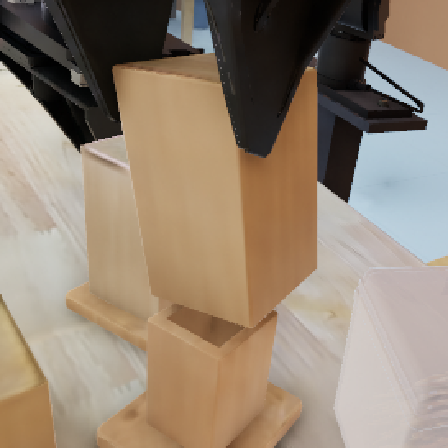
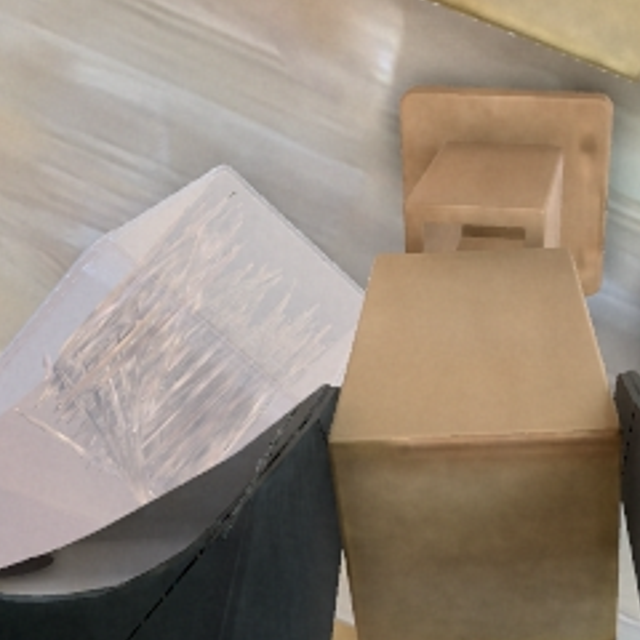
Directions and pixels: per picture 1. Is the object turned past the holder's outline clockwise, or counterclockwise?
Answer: counterclockwise
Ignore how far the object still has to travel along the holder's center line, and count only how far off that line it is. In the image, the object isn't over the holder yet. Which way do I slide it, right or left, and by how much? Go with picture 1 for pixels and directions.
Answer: Left, 6.8 mm
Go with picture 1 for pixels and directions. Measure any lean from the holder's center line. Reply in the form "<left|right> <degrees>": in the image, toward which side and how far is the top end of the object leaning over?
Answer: left 9
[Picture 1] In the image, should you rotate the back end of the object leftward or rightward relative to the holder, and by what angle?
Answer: Rightward, 9°
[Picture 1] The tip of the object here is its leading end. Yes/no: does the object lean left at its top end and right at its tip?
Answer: yes
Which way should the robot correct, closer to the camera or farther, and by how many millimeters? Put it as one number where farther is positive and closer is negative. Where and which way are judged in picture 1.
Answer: -11.7 mm
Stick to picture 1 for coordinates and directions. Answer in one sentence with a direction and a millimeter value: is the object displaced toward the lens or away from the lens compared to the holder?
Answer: It is displaced 11.7 mm away from the lens.
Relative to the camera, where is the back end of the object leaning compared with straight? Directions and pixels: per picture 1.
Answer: Away from the camera
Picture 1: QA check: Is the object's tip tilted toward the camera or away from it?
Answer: The tip is tilted 4° toward the camera.
